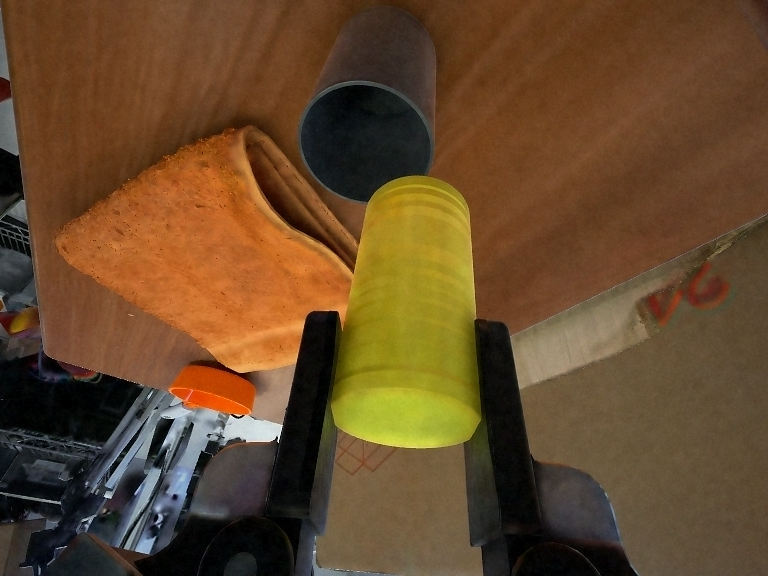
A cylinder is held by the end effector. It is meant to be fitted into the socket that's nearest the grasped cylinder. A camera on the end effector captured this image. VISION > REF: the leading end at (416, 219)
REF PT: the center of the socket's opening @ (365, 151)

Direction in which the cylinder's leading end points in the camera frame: [0.10, -0.77, 0.63]
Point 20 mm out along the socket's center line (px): (356, 191)
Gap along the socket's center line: 25 mm
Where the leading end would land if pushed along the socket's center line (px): (420, 166)

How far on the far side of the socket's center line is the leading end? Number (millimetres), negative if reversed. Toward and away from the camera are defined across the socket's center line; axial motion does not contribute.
2

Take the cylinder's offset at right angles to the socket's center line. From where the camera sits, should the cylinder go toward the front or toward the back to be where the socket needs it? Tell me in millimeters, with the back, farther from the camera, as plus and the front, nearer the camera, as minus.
-2 mm

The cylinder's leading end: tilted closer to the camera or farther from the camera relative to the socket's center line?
Farther

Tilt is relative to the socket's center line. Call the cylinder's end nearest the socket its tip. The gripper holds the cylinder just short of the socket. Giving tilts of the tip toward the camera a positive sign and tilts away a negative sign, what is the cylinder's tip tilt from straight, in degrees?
-1.8°

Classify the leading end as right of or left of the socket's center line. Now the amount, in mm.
Right, 18 mm

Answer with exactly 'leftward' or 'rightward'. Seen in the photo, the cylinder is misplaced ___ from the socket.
rightward
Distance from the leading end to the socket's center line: 19 mm
